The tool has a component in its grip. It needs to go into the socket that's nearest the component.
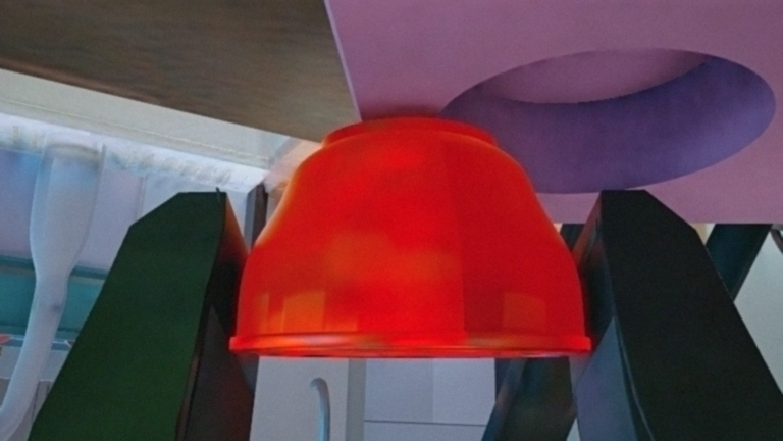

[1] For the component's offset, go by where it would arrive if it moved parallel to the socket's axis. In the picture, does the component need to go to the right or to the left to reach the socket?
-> It needs to go to the right.

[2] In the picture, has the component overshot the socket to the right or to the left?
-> It has overshot to the left.

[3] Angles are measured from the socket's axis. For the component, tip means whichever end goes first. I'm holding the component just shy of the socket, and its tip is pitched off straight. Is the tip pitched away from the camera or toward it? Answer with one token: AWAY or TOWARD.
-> TOWARD

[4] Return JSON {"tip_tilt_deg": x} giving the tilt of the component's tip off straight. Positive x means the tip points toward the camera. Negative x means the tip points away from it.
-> {"tip_tilt_deg": 6}
